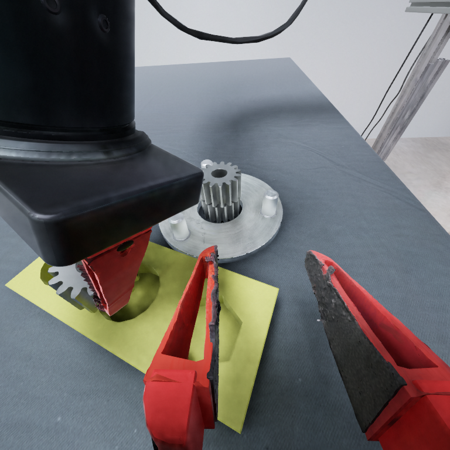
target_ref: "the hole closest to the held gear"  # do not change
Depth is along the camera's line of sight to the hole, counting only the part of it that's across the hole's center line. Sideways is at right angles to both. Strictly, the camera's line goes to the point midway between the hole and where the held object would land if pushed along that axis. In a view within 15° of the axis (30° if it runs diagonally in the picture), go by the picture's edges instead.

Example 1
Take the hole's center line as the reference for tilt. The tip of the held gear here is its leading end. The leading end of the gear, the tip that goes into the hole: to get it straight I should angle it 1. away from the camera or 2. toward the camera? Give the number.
2
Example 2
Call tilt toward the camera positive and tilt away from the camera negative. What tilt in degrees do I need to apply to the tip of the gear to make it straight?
+8°
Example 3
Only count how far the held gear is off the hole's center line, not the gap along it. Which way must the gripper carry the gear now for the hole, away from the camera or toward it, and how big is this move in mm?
Toward the camera, 10.9 mm.
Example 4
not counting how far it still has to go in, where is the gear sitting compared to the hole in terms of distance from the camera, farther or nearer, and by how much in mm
farther, 10.9 mm
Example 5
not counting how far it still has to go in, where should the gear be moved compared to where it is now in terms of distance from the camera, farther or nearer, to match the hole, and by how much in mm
nearer, 10.9 mm
